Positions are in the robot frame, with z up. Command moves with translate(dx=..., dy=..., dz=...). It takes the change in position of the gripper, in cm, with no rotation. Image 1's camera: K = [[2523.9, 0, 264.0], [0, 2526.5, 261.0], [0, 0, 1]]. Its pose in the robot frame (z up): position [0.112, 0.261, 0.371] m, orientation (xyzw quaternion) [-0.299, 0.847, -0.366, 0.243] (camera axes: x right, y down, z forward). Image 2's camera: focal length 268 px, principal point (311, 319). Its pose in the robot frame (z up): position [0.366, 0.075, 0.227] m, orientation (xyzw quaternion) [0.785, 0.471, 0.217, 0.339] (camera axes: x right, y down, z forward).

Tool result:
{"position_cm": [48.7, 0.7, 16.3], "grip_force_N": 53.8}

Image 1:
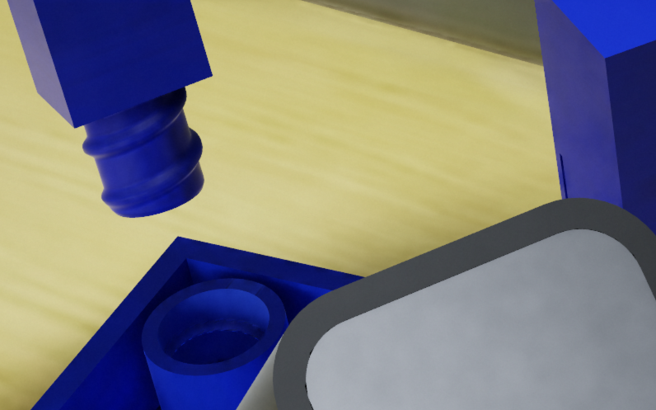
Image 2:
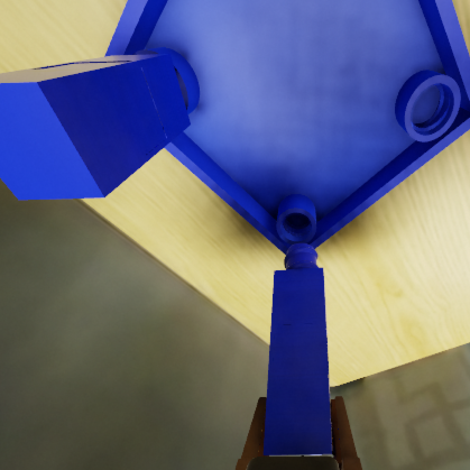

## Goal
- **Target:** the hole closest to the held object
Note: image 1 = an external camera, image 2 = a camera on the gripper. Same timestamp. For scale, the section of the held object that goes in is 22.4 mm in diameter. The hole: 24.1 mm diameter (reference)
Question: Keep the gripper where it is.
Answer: translate(dx=0.0, dy=0.0, dz=0.0)
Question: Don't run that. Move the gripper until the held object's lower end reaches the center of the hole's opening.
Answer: translate(dx=0.0, dy=-0.5, dz=-3.9)
